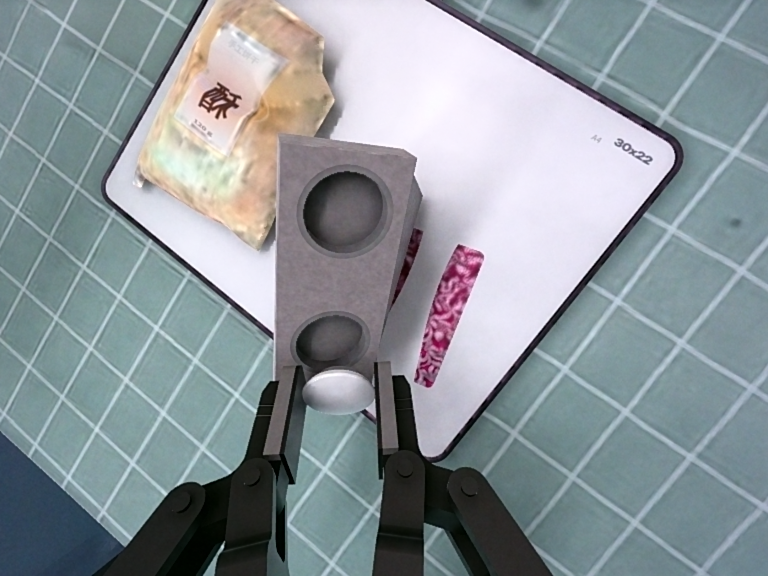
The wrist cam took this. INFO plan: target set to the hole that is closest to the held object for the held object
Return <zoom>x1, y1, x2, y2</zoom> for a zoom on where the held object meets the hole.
<zoom>270, 290, 410, 430</zoom>
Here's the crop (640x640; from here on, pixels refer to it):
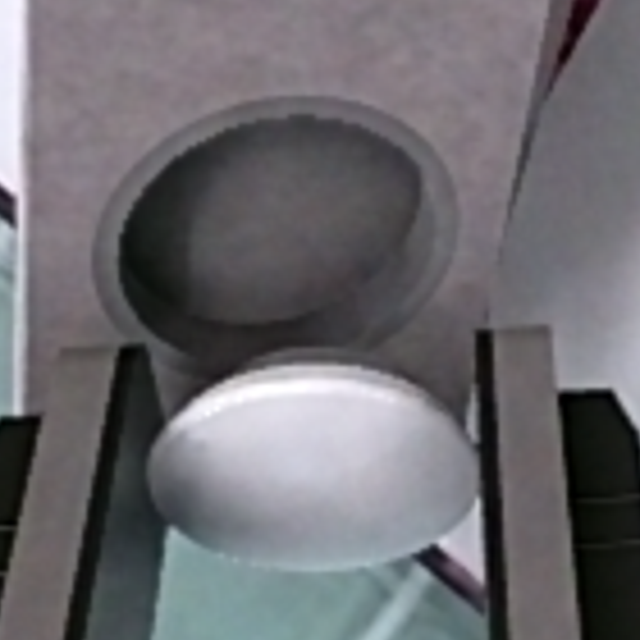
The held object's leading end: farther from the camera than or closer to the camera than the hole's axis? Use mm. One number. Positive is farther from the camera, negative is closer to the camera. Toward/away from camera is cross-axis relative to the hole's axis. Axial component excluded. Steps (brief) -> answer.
Leading end at (319, 410), hole at (281, 247)
Gap along the axis ≈ 13.2 mm
Pushed straight in, it lands at (296, 312)
Its miss has a component of 67.4 px farther from the camera
Scale that way ≈ 7.8 px/mm
Offset = 67.4 / 7.8 = 8.6 mm
=> 8.6
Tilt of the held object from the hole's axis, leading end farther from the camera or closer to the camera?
Closer
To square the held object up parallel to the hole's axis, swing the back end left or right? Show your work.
Leading end at (319, 410)
10 mm back along its center line: (314, 509)
If it were straight, that would be at (339, 494)
The difference has a component of 27.0 px left
At about 11.78 px/mm, that's 27.0 / 11.78 = 2.3 mm
Its back end leans asin(2.3 / 10) = 13° that way, so its leading end points right
=> Right
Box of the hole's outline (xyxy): [117, 116, 436, 366]
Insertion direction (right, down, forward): [-0.27, -0.51, 0.81]
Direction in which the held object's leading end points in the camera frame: [-0.05, -0.67, 0.74]
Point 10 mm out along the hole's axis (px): (297, 318)
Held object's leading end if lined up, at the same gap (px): (303, 343)
